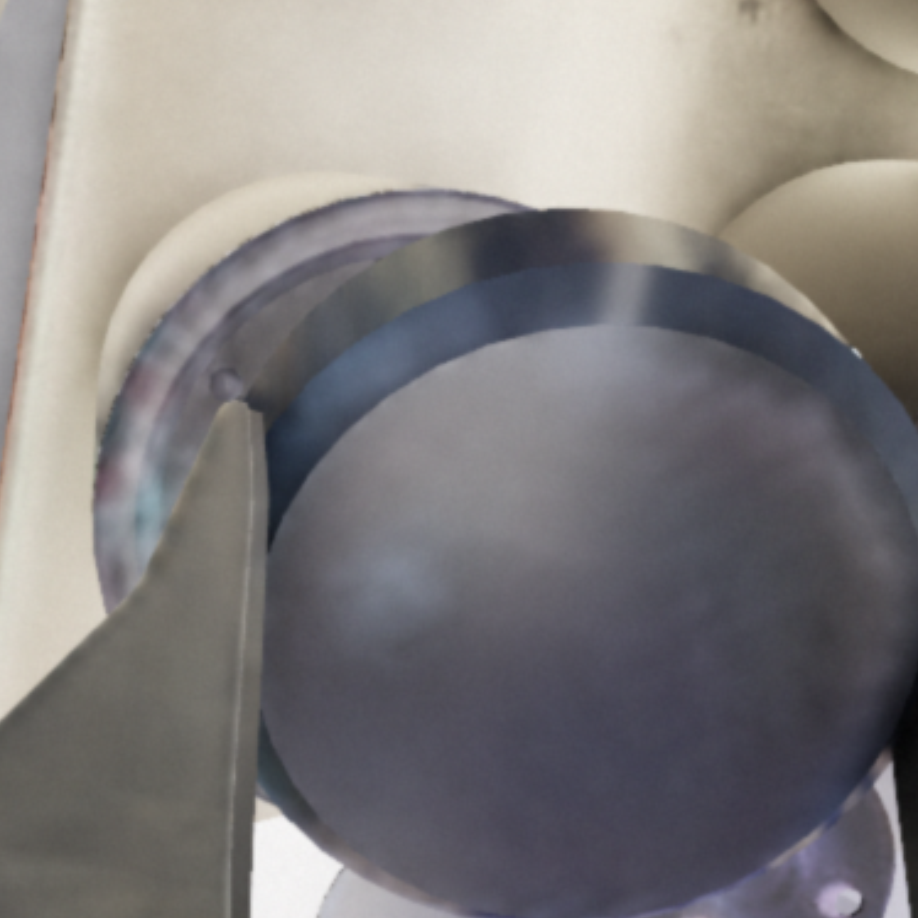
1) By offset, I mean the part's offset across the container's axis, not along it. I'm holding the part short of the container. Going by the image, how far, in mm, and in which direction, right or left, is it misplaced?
3.4 mm, right
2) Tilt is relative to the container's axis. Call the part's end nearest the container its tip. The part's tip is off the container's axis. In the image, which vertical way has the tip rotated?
Up
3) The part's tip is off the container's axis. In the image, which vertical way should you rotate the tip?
Down
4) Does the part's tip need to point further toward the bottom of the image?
Yes
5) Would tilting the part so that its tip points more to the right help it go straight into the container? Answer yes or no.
no
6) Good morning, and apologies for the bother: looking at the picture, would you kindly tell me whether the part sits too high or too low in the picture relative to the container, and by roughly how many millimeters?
Too high, by 7.8 mm
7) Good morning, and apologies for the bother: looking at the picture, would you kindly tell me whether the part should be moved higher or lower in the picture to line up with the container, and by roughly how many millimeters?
Lower, by 7.8 mm
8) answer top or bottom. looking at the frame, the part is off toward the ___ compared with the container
top
